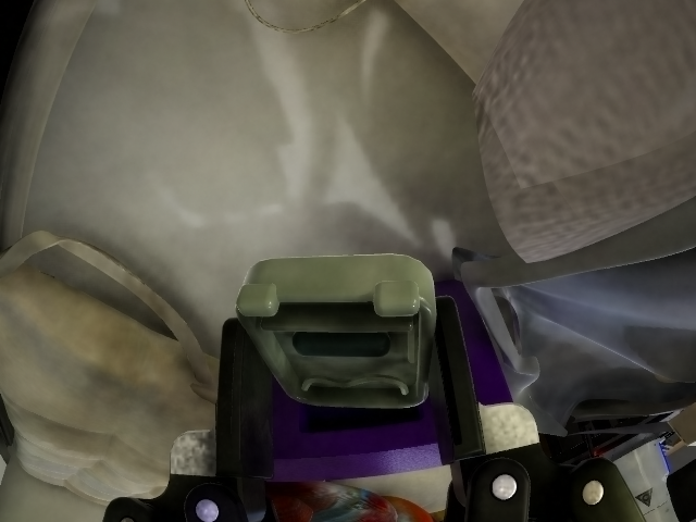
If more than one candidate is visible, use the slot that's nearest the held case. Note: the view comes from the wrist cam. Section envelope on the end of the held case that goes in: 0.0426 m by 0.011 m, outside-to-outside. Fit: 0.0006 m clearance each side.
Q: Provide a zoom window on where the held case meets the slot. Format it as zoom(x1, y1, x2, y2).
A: zoom(250, 210, 560, 520)
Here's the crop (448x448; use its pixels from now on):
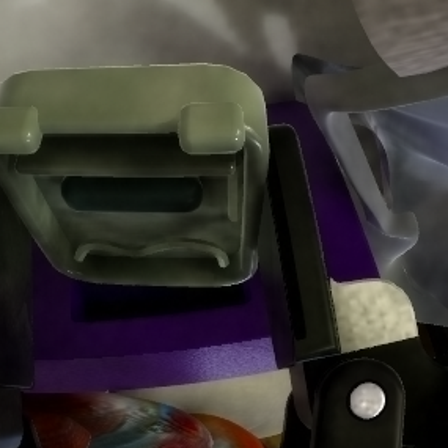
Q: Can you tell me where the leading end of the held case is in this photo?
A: [159, 265]
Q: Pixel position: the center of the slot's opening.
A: [158, 292]
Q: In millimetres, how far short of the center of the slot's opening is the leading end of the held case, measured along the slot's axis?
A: 14.3 mm
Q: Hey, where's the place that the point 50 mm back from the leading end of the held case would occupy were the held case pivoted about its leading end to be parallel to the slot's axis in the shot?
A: [123, 103]
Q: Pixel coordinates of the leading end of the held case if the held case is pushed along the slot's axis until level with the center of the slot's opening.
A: [165, 292]
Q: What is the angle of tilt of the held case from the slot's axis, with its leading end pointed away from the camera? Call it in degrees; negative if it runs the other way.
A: 4
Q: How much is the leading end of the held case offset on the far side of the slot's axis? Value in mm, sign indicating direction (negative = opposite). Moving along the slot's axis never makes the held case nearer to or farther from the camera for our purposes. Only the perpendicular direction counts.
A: -0.4
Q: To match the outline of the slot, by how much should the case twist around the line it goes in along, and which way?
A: Anticlockwise, 9°.
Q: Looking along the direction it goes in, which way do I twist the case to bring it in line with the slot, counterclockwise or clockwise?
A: Twist it 9° counterclockwise.
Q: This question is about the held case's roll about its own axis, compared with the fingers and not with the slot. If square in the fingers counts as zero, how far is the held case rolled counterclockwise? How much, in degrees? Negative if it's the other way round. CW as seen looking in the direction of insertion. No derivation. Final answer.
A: -9
